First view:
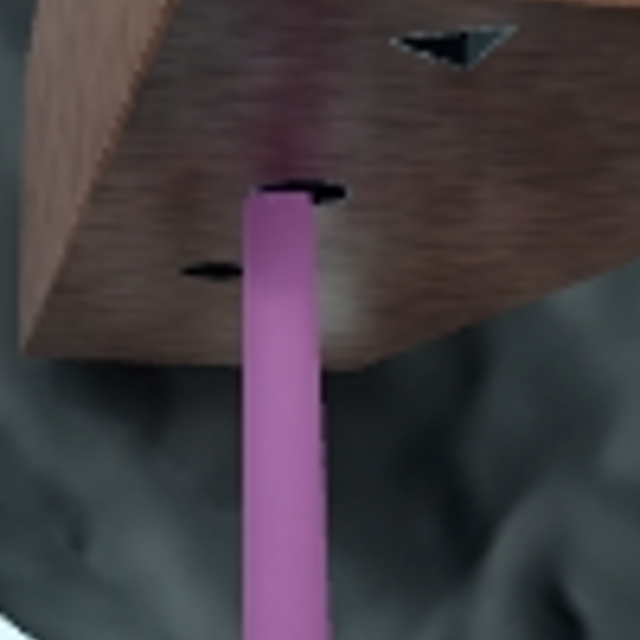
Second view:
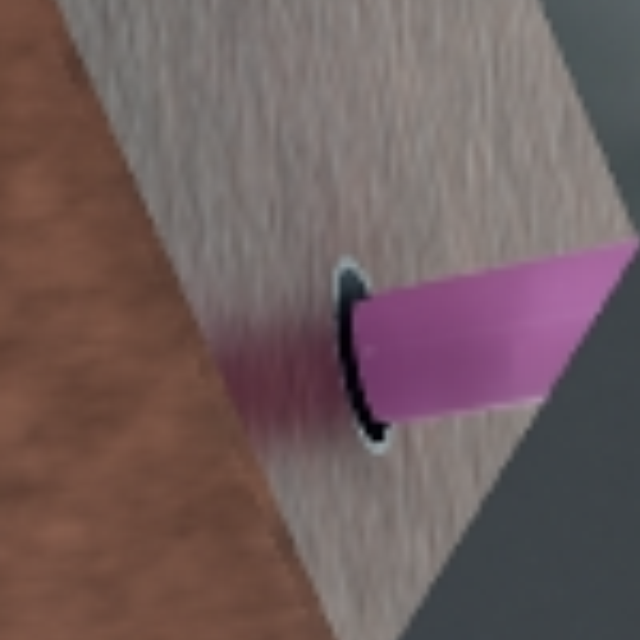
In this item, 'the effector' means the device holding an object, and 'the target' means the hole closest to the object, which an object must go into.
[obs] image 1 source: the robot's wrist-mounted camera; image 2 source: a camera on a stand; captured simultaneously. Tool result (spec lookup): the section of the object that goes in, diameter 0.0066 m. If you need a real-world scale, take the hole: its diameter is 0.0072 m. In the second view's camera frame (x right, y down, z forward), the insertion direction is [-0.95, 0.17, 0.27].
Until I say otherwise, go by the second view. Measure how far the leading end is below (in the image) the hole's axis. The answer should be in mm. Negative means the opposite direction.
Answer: 0.3

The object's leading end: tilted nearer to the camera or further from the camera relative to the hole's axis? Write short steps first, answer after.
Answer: If it were straight, the object would be seen about 75° from end-on
It's seen about 80° from end-on
Its rear end leans 80 - 75 = 5° further from the camera, so its leading end points nearer to the camera
Final answer: Nearer

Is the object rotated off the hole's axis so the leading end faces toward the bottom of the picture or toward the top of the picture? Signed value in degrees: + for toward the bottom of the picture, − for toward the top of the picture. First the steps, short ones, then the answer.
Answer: Leading end at (366, 361)
10 mm back along its center line: (609, 318)
If it were straight, that would be at (605, 320)
The difference has a component of 1.3 px toward the top of the picture
At about 25.08 px/mm, that's 1.3 / 25.08 = 0.1 mm
Its rear end leans asin(0.1 / 10) = 1° that way, so its leading end points toward the bottom of the picture
Final answer: 1

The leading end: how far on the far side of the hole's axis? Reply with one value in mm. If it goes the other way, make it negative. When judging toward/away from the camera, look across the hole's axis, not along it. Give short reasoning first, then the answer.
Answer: The second view: leading end at (366, 361), hole at (363, 355)
The first view: leading end at (278, 197), hole at (300, 193)
Let g be the gap along the axis, d the offset away from the second view's camera, and s the offset downward in the second view
s ≈ 0.3 mm
In the second view it looks 0.1 mm out along the axis: 0.97 g + 0.26 d = 0.1
In the first view it looks -1.7 mm across the axis (right is positive): 0.53 d - 0.85 s = -1.7
Solving: g = 0.8 mm, d = -2.7 mm
Final answer: -2.7

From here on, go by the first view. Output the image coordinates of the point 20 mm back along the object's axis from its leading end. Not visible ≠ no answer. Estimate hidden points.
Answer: (282, 461)

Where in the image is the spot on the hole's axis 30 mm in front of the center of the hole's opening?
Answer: (287, 578)

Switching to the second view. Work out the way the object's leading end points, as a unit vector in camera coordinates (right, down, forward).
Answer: [-0.97, 0.18, 0.18]

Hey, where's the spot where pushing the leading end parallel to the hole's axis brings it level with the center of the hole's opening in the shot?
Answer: (346, 365)

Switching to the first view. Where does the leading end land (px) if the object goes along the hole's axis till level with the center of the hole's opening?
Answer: (278, 186)
